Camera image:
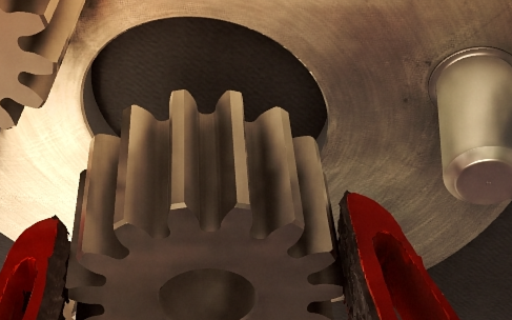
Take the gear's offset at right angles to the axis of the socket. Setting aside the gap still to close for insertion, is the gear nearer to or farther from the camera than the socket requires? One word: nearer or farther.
nearer
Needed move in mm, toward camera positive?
-10.2 mm
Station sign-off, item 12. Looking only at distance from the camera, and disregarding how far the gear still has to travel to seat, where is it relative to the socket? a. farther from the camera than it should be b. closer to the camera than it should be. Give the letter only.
b
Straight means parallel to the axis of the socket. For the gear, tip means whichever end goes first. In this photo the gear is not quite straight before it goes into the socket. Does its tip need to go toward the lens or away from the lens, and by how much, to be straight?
Toward the lens, 5°
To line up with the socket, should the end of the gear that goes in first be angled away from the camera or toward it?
toward
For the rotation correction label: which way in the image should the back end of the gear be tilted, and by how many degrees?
Left, 9°
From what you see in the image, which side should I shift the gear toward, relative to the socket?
The left
